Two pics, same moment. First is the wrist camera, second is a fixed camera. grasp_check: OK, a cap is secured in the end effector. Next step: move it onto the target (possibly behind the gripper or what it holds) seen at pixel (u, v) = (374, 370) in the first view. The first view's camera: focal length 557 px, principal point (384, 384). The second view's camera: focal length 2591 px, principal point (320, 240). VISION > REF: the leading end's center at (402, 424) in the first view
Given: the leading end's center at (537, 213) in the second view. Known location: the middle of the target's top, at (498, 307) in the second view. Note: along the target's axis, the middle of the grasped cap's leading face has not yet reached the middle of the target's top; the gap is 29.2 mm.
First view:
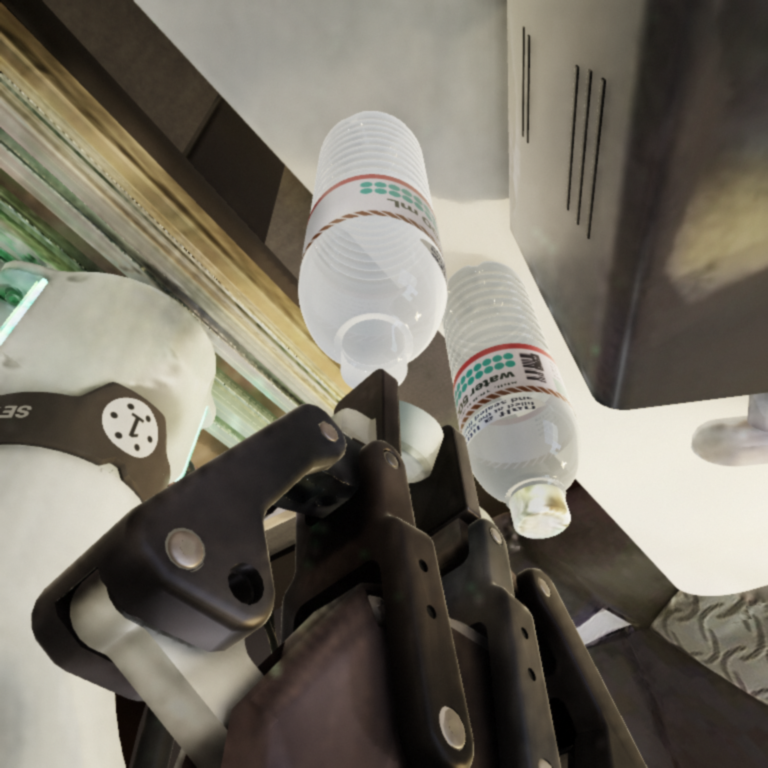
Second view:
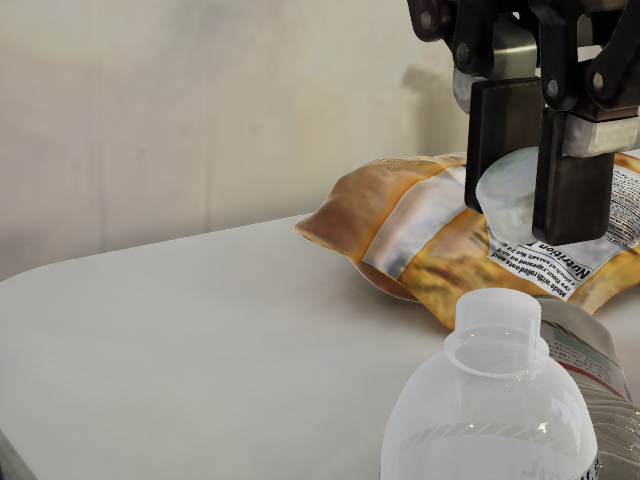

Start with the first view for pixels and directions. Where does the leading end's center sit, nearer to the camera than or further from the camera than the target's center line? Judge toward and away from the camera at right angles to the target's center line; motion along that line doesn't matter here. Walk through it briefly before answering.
The first view: leading end at (402, 424), target at (374, 370)
The second view: leading end at (537, 213), target at (498, 307)
Let g be the gap along the axis, d the offset away from the first view's camera, and s the offset to the right in the first view
s ≈ 8.8 mm
In the first view it looks 17.3 mm out along the axis: 0.67 g + 0.74 d - 0.02 s = 17.3
In the second view it looks 26.6 mm out along the axis: 0.88 g - 0.47 d - 0.04 s = 26.6
Solving: g = 29.1 mm, d = -2.8 mm
Answer: Nearer

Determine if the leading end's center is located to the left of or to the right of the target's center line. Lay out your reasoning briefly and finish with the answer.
Leading end at (402, 424), target at (374, 370)
Gap along the axis ≈ 29.2 mm
Pushed straight on, it lands at (398, 363)
Its miss has a component of 24.7 px to the right
Scale that way ≈ 2.81 px/mm
Offset = 24.7 / 2.81 = 8.8 mm
Answer: Right

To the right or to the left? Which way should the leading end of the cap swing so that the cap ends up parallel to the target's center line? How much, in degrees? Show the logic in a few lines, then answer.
Leading end at (402, 424)
10 mm back along its center line: (391, 450)
If it were straight, that would be at (403, 448)
The difference has a component of 12.3 px to the left
At about 3.28 px/mm, that's 12.3 / 3.28 = 3.8 mm
Its tail end leans asin(3.8 / 10) = 22° that way, so its leading end points to the right
Answer: Left, 22°

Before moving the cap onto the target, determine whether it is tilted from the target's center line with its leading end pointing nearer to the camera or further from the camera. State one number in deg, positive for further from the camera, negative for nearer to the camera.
-11
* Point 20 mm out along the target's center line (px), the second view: (502, 244)
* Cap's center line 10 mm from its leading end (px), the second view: (525, 185)
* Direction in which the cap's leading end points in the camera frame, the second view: [0.38, 0.77, 0.51]
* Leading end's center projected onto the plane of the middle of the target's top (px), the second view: (530, 306)

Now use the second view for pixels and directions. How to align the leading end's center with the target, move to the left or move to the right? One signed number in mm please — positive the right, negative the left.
-9.0

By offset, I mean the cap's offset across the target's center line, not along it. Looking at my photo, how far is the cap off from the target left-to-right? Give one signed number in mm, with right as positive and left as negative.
+9.0 mm
